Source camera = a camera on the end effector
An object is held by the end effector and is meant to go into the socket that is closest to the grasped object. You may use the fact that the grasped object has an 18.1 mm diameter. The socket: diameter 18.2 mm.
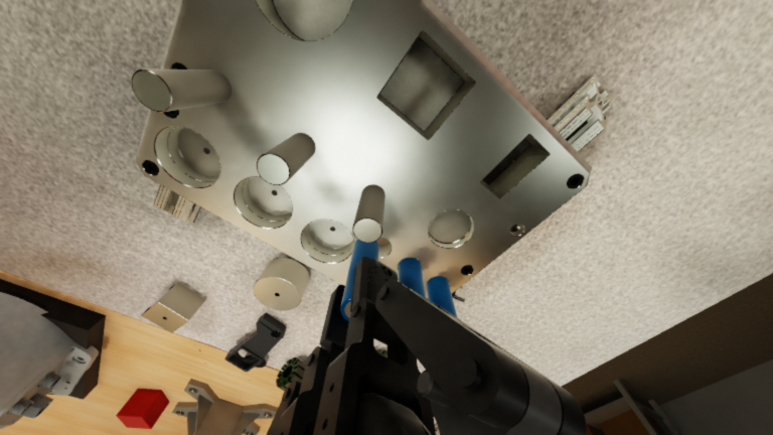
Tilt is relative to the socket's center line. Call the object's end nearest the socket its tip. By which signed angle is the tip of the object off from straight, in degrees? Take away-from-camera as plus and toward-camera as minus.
+6°
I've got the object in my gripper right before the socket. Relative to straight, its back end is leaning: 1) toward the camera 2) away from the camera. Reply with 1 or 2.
1
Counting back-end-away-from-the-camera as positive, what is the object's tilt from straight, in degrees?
-6 degrees
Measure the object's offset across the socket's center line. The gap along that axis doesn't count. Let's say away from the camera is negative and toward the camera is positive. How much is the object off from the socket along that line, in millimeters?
+1.8 mm
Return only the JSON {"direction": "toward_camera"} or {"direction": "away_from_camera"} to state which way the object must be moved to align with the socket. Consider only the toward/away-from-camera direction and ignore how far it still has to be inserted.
{"direction": "away_from_camera"}
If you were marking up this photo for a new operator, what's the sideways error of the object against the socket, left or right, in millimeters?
Left, 9.0 mm
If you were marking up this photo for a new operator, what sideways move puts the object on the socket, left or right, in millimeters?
Right, 9.0 mm
